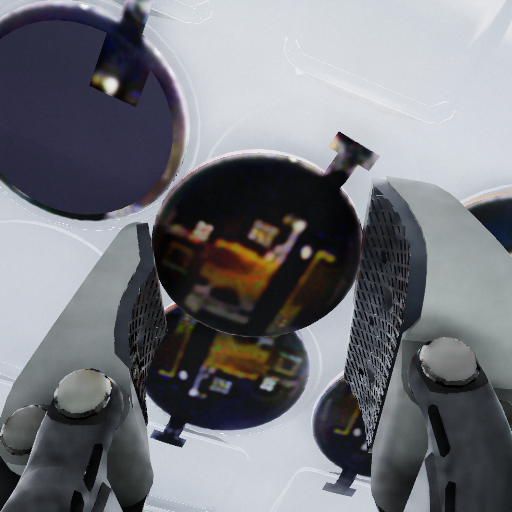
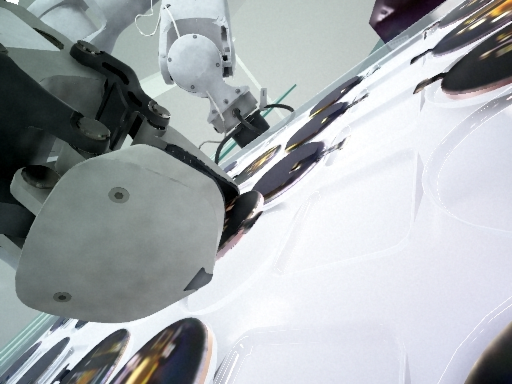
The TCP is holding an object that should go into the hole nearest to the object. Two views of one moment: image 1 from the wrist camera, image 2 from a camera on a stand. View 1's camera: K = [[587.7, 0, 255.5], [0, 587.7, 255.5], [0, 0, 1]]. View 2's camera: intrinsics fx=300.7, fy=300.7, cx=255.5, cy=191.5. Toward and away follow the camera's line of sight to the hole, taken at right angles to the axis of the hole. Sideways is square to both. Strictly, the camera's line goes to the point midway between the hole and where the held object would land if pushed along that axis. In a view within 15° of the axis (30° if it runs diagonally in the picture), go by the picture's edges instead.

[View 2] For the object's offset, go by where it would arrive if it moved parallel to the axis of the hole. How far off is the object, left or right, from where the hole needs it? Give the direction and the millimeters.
1.1 mm left

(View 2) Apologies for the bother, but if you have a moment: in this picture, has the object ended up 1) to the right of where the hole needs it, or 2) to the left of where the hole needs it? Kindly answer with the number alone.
2

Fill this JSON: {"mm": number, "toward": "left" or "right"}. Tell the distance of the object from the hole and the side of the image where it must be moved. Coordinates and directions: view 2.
{"mm": 1.1, "toward": "right"}

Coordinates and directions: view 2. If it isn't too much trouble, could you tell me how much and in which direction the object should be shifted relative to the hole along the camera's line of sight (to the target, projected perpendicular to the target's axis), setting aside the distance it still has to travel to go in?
14.2 mm toward the camera

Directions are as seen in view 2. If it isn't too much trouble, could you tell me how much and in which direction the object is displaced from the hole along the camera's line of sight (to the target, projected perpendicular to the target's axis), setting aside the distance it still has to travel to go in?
14.2 mm away from the camera

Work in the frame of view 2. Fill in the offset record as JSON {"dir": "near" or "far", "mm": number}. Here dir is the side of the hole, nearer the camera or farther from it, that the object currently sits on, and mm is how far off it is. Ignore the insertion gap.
{"dir": "far", "mm": 14.2}
